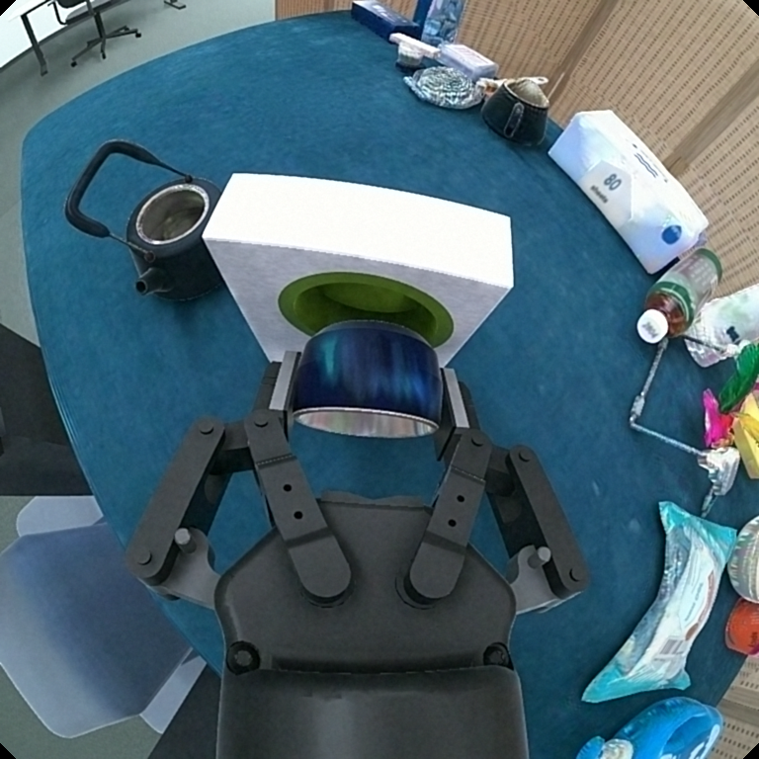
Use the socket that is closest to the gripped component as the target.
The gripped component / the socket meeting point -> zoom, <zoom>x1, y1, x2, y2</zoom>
<zoom>210, 200, 520, 510</zoom>
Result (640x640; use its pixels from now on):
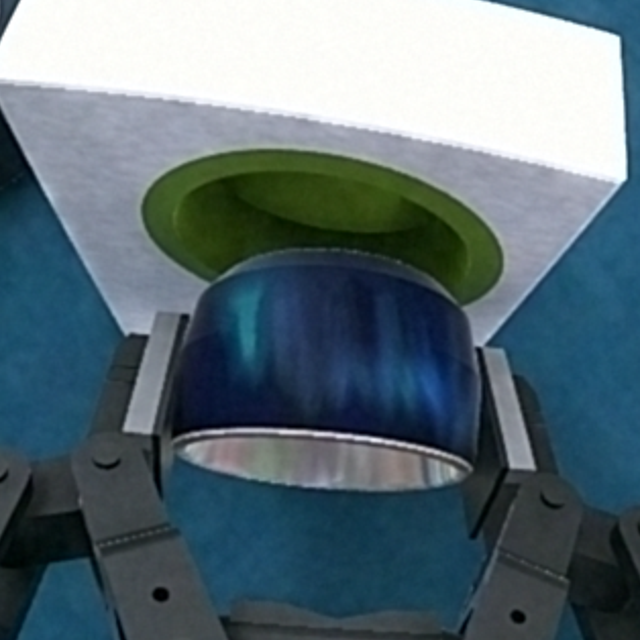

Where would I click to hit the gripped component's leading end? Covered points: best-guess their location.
[335, 297]

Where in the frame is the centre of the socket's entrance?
[319, 251]

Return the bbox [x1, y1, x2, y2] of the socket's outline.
[173, 171, 470, 309]

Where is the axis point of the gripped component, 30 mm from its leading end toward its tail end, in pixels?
[323, 434]

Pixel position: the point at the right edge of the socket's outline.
[466, 277]

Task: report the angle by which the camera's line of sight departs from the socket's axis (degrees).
65°

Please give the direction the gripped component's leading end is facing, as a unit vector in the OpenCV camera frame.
[0.08, -0.95, 0.29]

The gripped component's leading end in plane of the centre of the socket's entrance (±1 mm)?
No

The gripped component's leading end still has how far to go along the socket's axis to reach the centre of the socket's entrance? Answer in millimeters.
8.8 mm

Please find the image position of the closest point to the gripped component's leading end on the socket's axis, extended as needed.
[313, 288]

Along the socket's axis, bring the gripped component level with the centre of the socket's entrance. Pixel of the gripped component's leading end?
[341, 261]

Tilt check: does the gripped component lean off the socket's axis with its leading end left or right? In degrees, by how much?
Left, 4°

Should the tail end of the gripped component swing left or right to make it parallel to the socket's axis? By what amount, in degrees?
Left, 4°

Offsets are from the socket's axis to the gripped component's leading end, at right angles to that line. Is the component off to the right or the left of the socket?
It's off to the right.

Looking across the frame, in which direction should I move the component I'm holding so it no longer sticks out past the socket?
To the left.

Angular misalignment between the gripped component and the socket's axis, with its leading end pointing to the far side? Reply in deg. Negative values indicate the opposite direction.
+1
